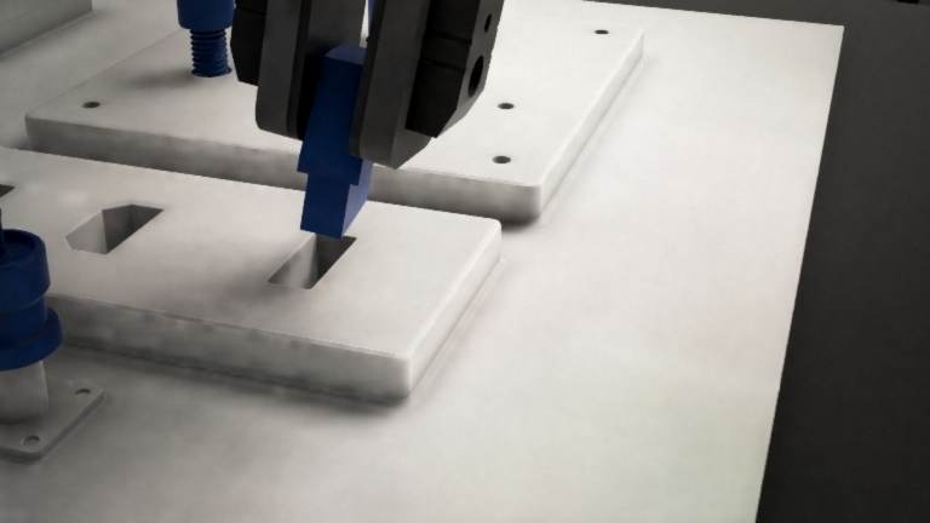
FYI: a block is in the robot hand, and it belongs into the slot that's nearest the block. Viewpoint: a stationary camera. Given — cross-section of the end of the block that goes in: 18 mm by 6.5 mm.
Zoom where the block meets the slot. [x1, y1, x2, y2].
[170, 0, 500, 330]
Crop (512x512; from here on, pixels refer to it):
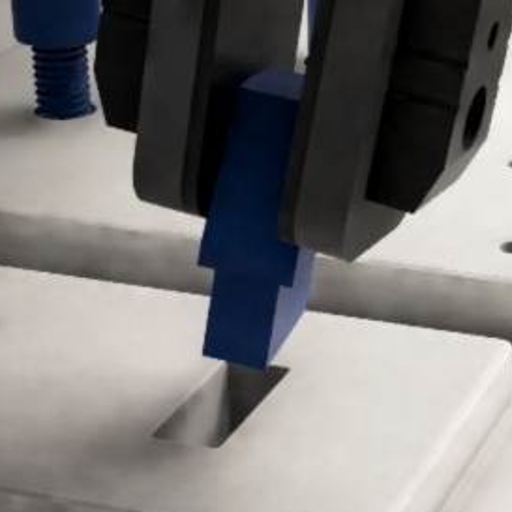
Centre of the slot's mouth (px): (222, 400)
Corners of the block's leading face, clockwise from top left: (246, 295), (305, 309), (265, 370), (201, 355)
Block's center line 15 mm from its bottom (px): (278, 193)
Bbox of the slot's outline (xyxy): [148, 357, 291, 447]
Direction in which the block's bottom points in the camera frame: [-0.19, 0.90, 0.40]
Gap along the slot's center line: 0.0086 m
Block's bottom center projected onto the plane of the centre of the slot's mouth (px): (258, 407)
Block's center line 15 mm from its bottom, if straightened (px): (250, 193)
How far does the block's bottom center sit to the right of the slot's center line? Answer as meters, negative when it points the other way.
+0.0037
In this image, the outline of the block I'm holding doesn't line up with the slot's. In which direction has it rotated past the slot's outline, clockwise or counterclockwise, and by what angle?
Counterclockwise, 9°.
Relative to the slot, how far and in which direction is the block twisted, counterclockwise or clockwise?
It's twisted 9° counterclockwise.
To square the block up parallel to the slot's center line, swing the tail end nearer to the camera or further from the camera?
Nearer
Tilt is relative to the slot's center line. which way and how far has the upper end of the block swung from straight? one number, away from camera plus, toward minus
+2°
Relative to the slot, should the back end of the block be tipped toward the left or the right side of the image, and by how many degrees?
Toward the left side, 10 degrees
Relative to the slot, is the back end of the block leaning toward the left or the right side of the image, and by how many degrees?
Toward the right side, 10 degrees
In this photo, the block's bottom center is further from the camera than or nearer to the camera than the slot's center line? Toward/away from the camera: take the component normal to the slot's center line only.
Nearer
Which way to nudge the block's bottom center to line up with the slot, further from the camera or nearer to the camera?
Further
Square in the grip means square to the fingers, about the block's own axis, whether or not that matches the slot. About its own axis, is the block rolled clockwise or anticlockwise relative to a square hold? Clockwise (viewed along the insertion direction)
Anticlockwise
